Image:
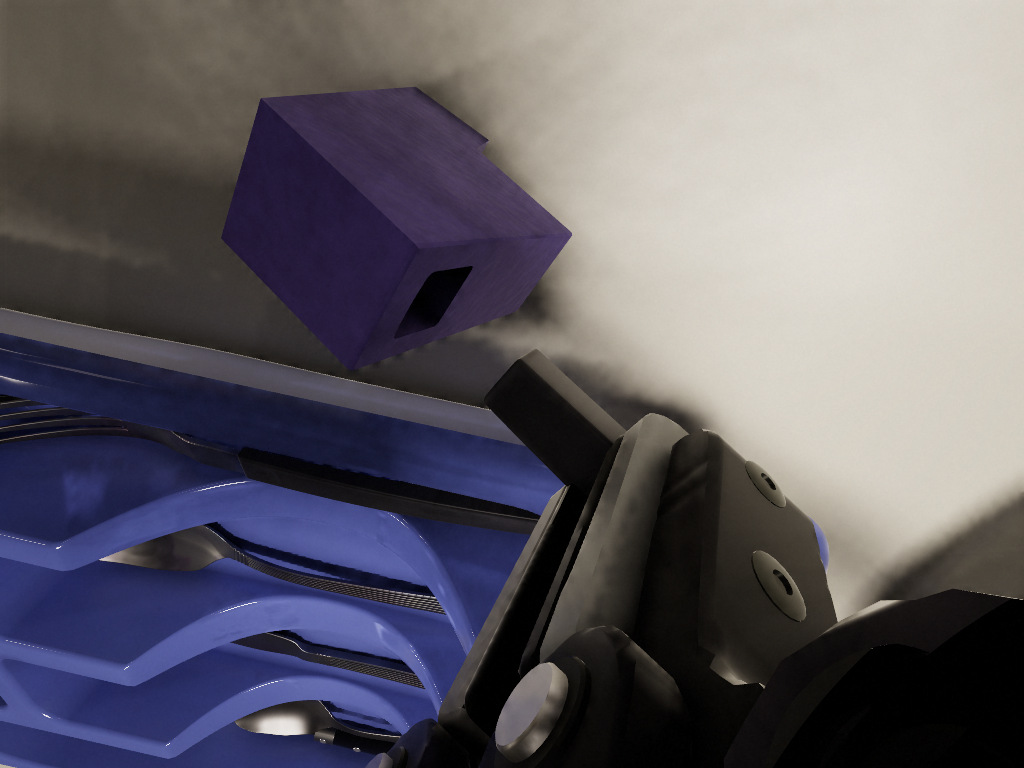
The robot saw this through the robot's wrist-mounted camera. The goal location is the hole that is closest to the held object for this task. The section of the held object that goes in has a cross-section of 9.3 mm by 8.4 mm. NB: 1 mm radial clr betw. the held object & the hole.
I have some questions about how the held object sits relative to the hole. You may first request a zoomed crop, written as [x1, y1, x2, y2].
[340, 160, 630, 450]
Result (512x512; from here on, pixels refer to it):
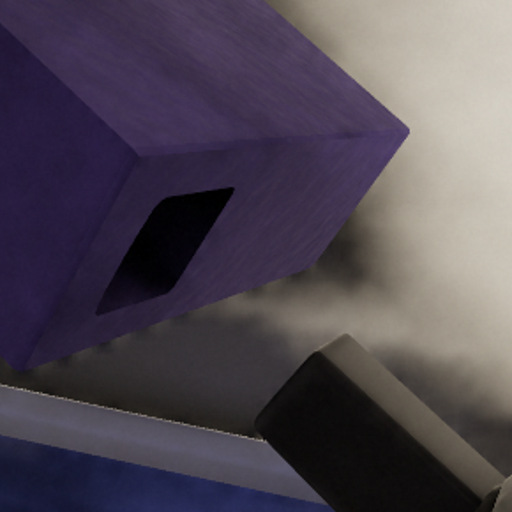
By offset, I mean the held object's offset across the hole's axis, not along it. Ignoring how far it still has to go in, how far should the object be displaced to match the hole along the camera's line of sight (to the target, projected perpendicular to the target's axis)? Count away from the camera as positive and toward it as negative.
-5.4 mm
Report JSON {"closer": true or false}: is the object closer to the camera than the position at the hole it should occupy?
{"closer": false}
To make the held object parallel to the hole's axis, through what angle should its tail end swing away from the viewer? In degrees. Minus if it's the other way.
-5
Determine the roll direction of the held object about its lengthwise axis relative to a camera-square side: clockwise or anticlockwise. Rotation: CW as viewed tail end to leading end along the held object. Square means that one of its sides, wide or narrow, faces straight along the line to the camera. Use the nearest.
anticlockwise
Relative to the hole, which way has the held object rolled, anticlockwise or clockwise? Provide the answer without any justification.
clockwise
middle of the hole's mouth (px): [164, 250]
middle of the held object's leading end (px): [297, 376]
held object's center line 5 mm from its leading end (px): [343, 419]
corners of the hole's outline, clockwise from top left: [157, 198], [237, 186], [170, 292], [88, 318]
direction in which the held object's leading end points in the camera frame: [-0.72, -0.69, 0.07]
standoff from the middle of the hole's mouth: 13.0 mm
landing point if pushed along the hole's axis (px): [183, 267]
